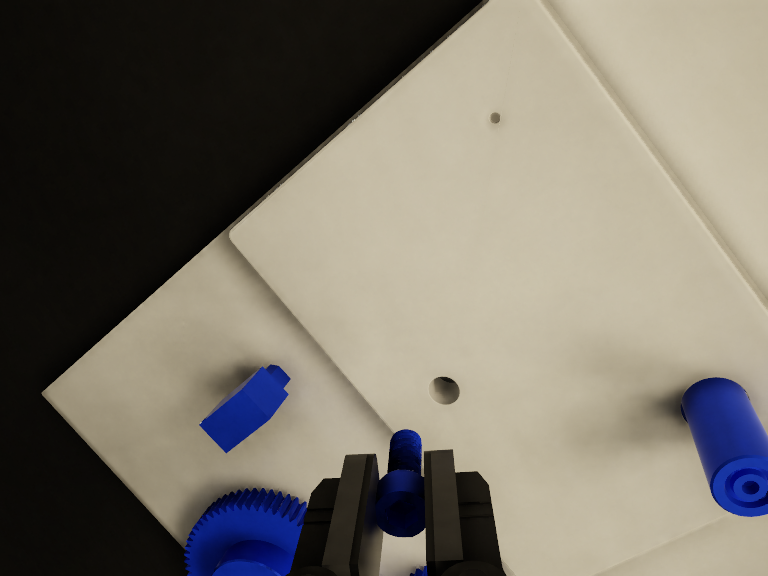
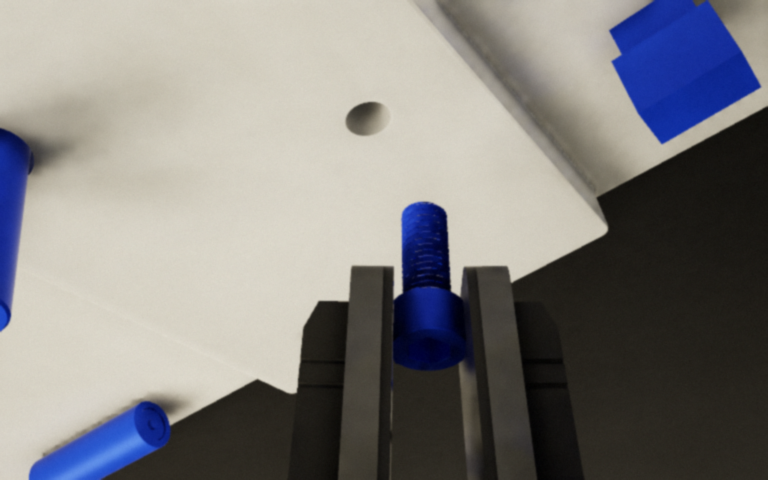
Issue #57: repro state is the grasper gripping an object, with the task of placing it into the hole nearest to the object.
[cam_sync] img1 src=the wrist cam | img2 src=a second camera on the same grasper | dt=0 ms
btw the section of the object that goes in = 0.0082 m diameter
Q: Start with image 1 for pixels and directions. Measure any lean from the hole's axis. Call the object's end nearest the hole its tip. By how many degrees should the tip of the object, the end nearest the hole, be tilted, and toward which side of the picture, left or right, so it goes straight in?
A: 10° to the right
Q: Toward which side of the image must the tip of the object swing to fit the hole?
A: Right
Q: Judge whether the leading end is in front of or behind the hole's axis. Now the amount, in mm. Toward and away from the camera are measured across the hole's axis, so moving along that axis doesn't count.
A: Behind, 2.9 mm
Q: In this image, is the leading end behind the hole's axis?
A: Yes
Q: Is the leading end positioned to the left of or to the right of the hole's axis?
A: Left
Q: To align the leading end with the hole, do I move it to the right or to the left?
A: Right
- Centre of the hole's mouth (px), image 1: (443, 390)
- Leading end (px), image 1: (406, 442)
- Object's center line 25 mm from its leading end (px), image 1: (402, 504)
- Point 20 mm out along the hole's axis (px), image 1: (432, 426)
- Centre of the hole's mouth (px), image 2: (368, 119)
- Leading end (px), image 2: (424, 215)
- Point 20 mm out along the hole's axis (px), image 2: (385, 194)
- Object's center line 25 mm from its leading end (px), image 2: (428, 333)
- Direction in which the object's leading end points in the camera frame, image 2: [0.00, -0.77, 0.63]
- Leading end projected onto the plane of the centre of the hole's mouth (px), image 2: (397, 112)
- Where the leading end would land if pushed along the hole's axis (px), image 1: (424, 393)
